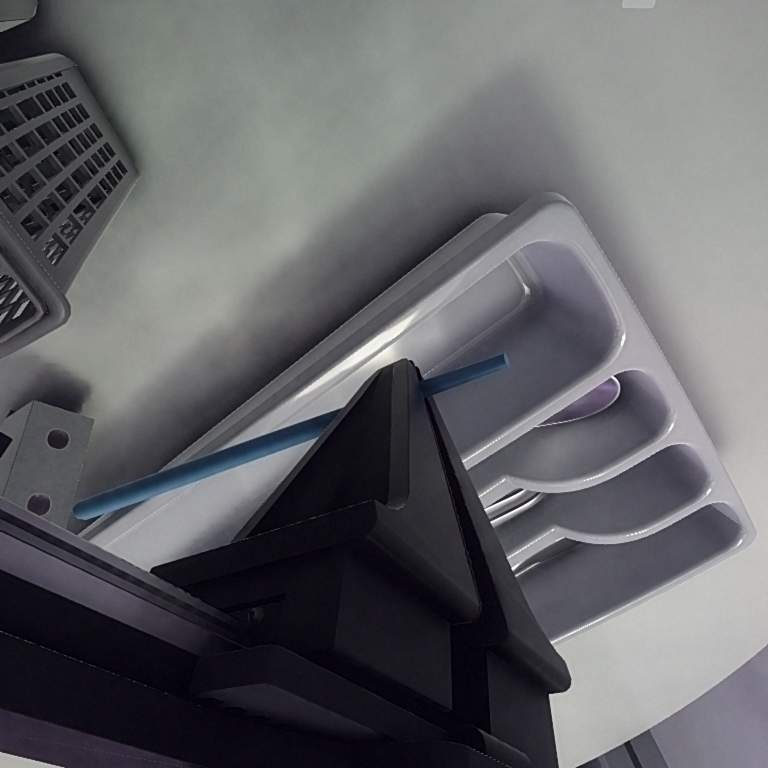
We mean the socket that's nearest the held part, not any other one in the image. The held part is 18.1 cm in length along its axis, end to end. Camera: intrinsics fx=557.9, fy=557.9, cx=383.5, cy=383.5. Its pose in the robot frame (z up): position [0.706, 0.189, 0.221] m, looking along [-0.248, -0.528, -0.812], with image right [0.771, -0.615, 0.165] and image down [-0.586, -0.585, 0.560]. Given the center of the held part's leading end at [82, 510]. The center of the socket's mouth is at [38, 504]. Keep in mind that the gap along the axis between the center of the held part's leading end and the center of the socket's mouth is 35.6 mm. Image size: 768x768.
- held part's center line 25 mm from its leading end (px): [119, 497]
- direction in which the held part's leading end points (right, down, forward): [-0.82, 0.31, 0.48]
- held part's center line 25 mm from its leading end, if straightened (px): [113, 500]
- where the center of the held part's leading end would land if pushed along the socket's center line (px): [44, 523]
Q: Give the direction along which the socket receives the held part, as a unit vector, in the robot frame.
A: [-0.90, 0.00, -0.43]
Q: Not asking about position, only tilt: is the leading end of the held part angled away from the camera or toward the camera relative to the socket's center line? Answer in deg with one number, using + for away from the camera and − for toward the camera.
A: -6.0
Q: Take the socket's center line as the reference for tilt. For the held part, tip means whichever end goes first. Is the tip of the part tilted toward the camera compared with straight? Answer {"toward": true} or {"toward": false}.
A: {"toward": true}
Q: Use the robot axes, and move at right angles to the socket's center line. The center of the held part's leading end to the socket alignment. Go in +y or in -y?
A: +y
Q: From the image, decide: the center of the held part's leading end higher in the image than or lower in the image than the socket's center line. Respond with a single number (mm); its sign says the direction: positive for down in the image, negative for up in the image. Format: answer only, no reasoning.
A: 8.5
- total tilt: 6.0 deg
